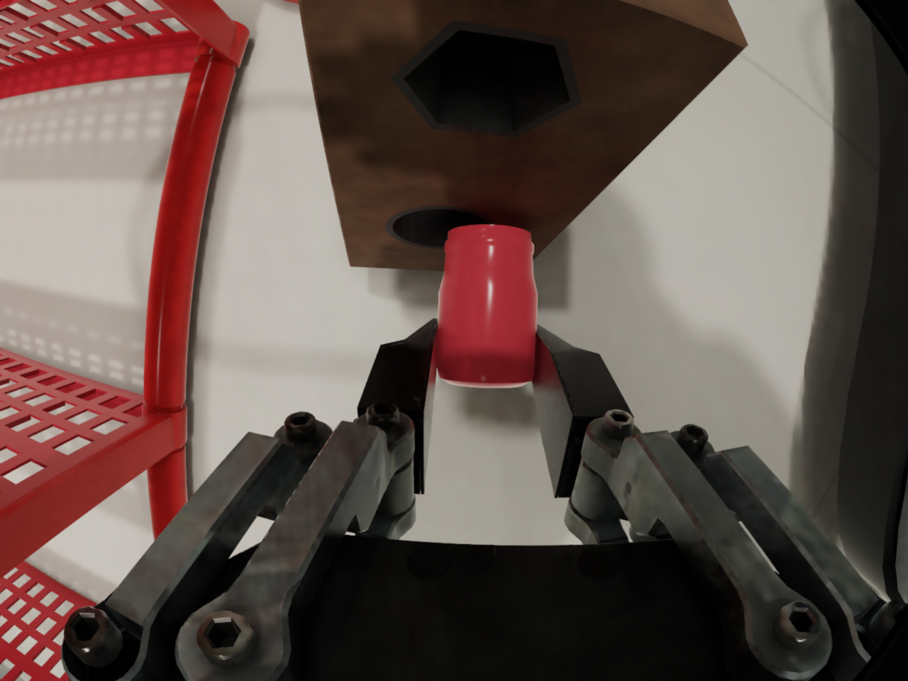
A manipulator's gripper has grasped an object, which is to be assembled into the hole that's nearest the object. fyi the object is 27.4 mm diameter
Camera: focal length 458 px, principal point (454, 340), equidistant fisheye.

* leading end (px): (489, 234)
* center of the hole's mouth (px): (441, 229)
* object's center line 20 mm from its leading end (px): (487, 304)
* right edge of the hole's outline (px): (490, 230)
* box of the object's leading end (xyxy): [447, 224, 531, 242]
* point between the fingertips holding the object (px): (483, 329)
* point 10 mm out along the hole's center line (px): (440, 261)
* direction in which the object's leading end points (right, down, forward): [0.03, -1.00, -0.01]
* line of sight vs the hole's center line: 68°
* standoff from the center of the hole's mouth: 3.3 mm
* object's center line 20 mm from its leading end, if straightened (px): (489, 303)
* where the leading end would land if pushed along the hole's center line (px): (489, 223)
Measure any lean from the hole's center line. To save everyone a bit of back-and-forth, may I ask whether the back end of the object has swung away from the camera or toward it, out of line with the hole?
Away
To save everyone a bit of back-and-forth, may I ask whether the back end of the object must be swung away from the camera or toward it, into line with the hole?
Toward
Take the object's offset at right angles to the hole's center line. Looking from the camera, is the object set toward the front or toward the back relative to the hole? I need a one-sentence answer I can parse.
It is set toward the front.
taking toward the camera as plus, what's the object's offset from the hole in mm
+5.0 mm
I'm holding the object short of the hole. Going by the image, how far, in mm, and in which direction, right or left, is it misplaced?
13.8 mm, right
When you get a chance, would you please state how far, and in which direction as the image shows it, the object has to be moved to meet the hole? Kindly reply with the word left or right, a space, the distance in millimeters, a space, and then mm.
left 13.8 mm
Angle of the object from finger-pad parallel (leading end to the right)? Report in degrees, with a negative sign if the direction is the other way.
-1
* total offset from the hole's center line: 14.7 mm
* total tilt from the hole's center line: 9°
